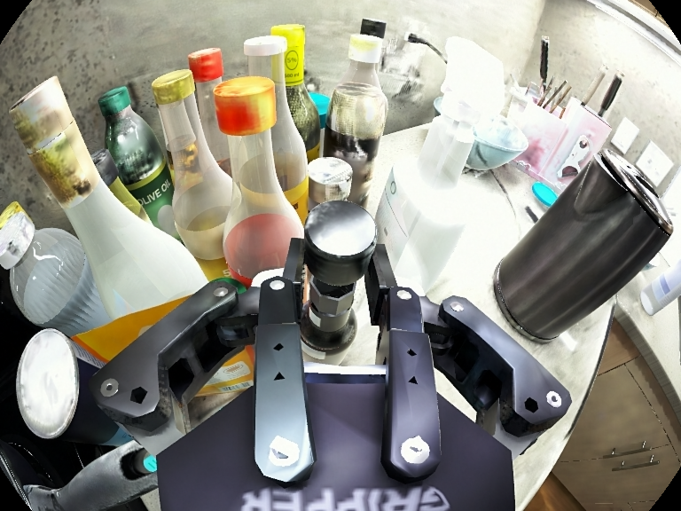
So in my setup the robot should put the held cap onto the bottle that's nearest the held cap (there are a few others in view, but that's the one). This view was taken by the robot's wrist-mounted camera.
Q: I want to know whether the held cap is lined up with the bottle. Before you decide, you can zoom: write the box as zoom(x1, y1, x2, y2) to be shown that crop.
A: zoom(270, 200, 410, 340)
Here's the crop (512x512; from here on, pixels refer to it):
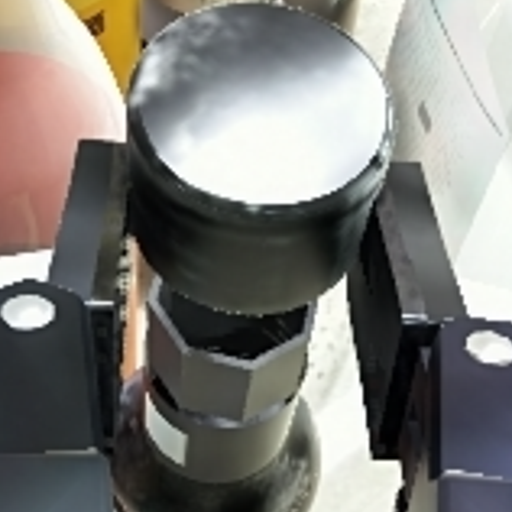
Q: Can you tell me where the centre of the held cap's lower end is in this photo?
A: (247, 207)
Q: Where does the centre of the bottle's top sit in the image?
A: (236, 290)
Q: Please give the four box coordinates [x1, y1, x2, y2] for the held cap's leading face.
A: [127, 110, 365, 315]
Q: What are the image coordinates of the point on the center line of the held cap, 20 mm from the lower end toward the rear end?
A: (258, 120)
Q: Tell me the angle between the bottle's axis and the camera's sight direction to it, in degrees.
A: 30.9°
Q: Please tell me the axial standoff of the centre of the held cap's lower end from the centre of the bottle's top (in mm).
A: 24 mm
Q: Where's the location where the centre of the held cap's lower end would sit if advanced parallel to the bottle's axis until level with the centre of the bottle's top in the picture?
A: (235, 295)
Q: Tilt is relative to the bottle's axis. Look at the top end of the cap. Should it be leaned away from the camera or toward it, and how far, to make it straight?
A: Away from the camera, 3.3 degrees
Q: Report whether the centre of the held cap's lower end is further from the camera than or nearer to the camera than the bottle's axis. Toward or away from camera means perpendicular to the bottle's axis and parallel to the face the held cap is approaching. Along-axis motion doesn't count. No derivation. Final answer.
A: nearer
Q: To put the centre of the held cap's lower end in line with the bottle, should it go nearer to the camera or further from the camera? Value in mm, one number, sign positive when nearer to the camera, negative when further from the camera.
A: -1
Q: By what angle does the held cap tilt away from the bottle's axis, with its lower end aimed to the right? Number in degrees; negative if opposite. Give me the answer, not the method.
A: +0.1
